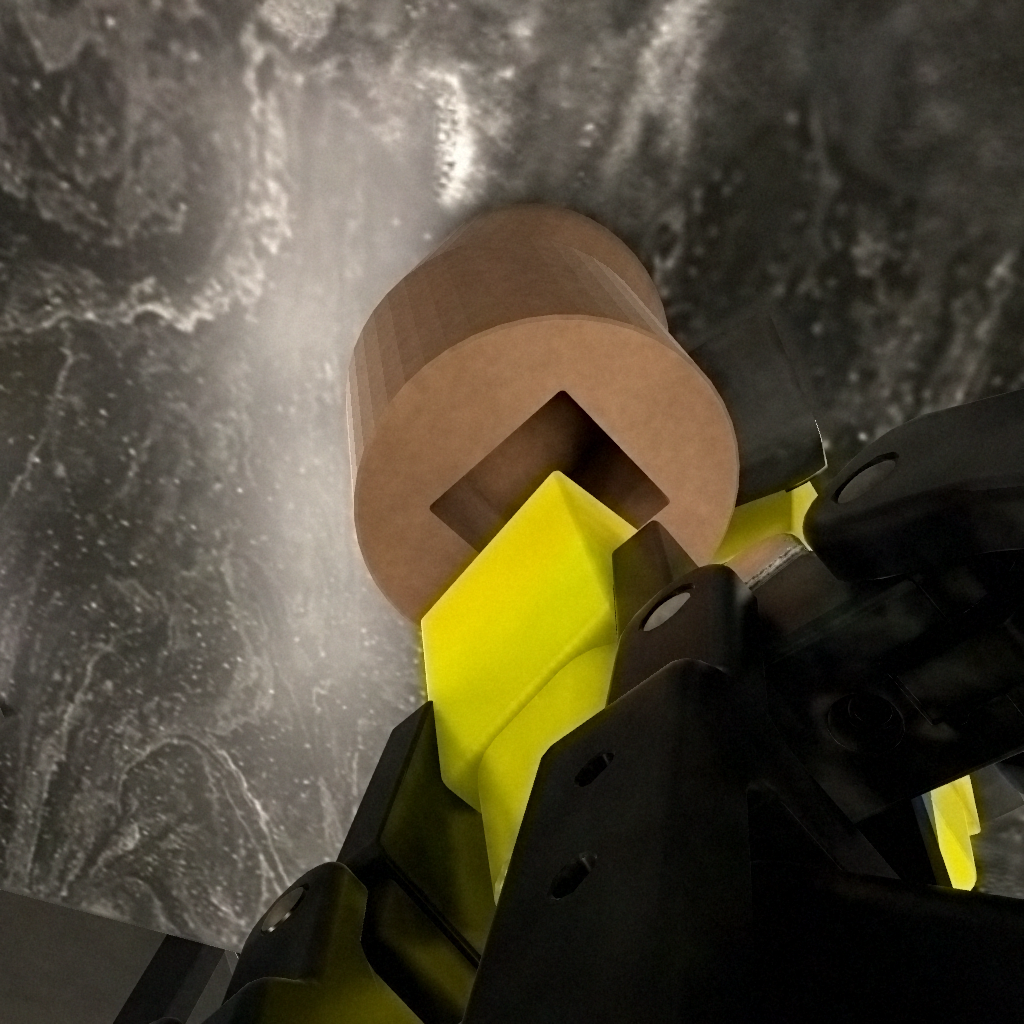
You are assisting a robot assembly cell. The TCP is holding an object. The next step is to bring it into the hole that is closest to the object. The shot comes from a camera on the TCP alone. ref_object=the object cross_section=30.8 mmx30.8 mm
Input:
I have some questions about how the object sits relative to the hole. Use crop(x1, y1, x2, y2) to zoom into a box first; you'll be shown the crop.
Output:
crop(220, 280, 790, 850)
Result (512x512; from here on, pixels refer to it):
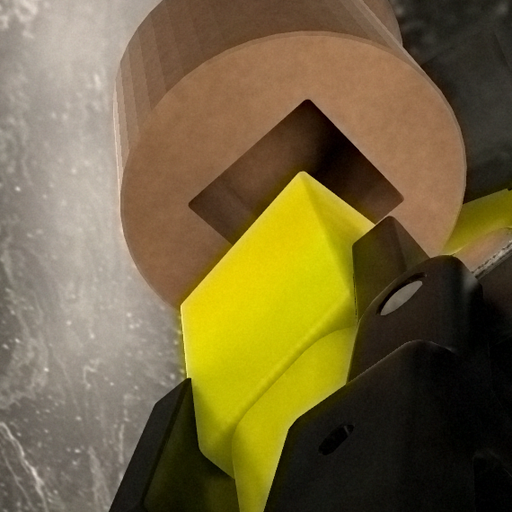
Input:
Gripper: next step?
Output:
Tilt the object's tail end 5° away from the viewer, pivoting on its leading end. Twist it 7° clockwise, as seen from its tail end. Shift the object 3.9 mm to the right and 5.1 mm away from the viewer. Then push it straight in.
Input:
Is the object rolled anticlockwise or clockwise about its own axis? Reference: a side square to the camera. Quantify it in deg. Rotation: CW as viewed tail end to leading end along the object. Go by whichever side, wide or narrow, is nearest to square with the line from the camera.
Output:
Anticlockwise, 32°
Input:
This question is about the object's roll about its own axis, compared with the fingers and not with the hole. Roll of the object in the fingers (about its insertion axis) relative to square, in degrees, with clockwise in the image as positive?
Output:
-9°
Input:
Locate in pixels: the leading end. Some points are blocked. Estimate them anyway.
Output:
(309, 289)
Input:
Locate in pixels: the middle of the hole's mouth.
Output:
(298, 201)
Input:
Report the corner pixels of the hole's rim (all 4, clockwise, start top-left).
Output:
(186, 204), (307, 97), (406, 198), (289, 294)
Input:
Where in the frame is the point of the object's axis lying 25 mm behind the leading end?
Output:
(339, 377)
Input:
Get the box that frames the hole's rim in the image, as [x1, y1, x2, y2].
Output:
[186, 97, 406, 294]
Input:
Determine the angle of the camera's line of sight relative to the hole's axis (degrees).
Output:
31°
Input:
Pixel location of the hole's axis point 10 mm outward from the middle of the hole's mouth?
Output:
(308, 226)
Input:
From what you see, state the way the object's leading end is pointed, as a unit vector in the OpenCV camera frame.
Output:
[-0.13, -0.42, 0.90]
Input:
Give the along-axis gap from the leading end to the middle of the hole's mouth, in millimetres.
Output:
35.5 mm
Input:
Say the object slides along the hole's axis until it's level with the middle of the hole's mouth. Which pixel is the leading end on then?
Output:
(272, 188)
